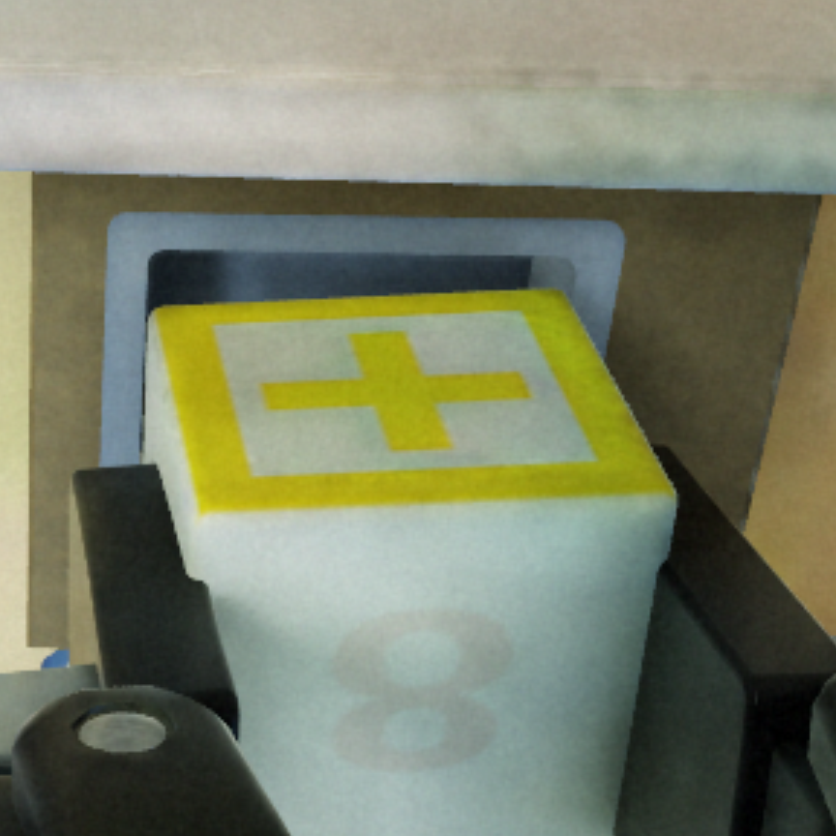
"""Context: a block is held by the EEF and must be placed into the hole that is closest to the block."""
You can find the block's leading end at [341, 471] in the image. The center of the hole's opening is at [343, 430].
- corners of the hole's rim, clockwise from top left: [148, 246], [579, 257], [522, 600], [133, 584]
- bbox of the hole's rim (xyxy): [133, 246, 579, 600]
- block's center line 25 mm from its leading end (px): [408, 671]
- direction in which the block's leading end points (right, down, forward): [-0.01, -0.54, 0.84]
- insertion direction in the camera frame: [0.10, -0.60, 0.80]
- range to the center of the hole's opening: 18.3 cm
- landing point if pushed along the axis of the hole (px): [337, 431]
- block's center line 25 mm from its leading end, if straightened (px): [360, 690]

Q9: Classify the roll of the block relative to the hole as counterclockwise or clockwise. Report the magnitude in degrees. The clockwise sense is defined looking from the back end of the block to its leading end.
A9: counterclockwise, 0.5 degrees

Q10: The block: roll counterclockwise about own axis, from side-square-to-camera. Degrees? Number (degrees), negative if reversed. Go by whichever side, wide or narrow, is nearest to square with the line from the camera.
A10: -19.4

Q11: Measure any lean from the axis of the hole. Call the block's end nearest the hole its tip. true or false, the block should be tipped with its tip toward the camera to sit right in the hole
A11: true

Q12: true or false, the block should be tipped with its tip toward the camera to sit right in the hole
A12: true

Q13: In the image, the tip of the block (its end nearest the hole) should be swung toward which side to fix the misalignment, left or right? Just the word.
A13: right

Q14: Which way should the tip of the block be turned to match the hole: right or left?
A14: Right
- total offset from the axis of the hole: 0 mm
